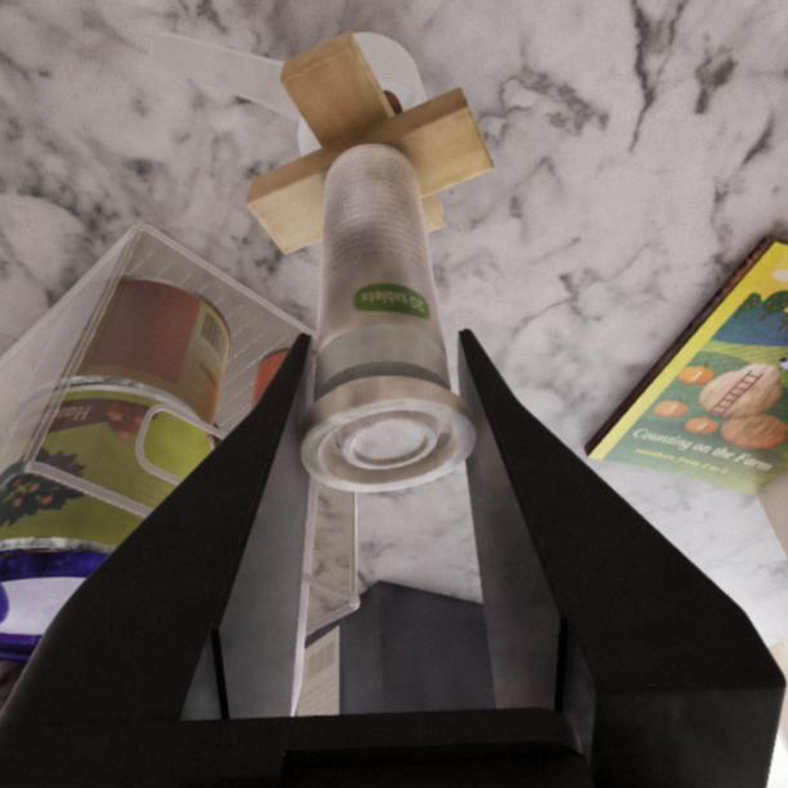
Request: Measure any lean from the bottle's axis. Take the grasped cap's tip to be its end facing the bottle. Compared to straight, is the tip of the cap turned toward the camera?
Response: Yes
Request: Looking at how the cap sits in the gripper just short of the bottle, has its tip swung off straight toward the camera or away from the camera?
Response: Its tip has swung 3° toward the camera.
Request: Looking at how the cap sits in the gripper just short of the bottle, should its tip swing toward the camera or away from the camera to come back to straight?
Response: Its tip should swing 3° away from the camera.
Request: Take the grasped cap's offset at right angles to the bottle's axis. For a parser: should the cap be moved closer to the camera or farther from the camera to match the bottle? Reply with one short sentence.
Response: It should be moved closer to the camera.
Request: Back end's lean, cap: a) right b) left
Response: b
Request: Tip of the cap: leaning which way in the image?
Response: Right
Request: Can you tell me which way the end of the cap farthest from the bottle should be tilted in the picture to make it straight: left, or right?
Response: Right
